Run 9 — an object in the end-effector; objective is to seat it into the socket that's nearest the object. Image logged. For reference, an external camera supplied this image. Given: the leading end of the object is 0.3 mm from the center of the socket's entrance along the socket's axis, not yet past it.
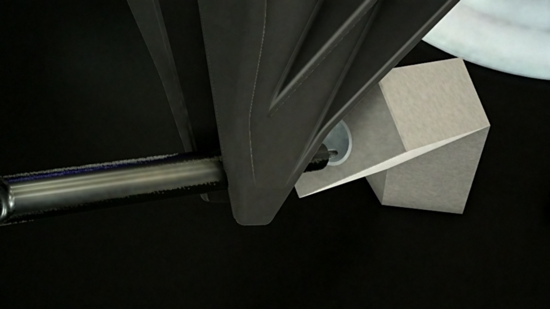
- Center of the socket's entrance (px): (330, 139)
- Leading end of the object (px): (336, 152)
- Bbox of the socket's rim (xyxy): [312, 117, 348, 162]
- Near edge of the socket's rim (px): (348, 134)
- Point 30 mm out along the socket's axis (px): (258, 158)
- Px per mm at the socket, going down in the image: 3.6
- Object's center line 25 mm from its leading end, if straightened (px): (278, 169)
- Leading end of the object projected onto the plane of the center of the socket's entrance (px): (336, 152)

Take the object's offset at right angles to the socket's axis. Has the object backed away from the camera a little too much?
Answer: No

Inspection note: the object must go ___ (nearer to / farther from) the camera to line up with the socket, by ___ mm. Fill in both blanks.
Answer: Farther from, 1.0 mm

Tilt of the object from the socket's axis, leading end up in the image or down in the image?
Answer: Down

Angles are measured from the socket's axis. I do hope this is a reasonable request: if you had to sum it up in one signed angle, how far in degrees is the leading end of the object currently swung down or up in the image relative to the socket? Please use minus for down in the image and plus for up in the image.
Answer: -4.3°

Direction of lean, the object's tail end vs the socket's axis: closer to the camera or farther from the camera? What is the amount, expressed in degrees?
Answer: 3.4° closer
